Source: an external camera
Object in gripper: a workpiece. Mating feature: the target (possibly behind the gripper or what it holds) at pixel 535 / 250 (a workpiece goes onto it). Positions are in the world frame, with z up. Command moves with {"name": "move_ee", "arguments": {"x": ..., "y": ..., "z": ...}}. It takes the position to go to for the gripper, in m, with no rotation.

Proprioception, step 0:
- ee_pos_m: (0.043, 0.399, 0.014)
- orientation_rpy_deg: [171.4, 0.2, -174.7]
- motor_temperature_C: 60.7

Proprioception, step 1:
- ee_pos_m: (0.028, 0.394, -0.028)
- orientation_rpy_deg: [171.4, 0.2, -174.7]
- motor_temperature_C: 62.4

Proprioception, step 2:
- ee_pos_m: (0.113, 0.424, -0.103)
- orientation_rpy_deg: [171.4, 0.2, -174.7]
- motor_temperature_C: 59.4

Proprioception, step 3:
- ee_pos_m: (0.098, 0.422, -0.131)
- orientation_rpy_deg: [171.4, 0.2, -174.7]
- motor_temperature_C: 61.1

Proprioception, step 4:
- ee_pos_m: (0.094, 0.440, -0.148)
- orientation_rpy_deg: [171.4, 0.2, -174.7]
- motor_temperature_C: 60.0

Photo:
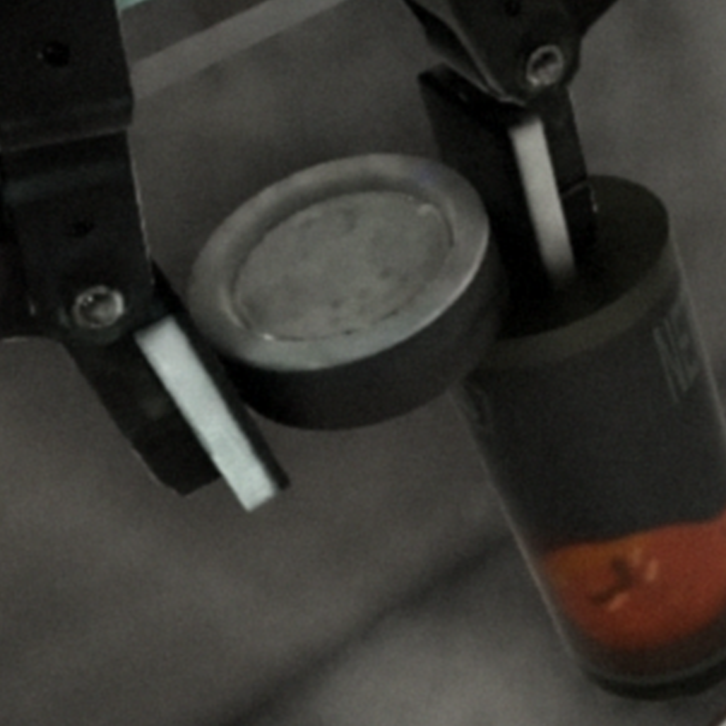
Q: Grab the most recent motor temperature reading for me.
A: 60.0 C
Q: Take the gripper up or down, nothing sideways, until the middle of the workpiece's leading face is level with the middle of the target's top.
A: {"name": "move_ee", "arguments": {"x": 0.094, "y": 0.440, "z": -0.152}}
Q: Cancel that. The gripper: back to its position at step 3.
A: {"name": "move_ee", "arguments": {"x": 0.098, "y": 0.422, "z": -0.131}}
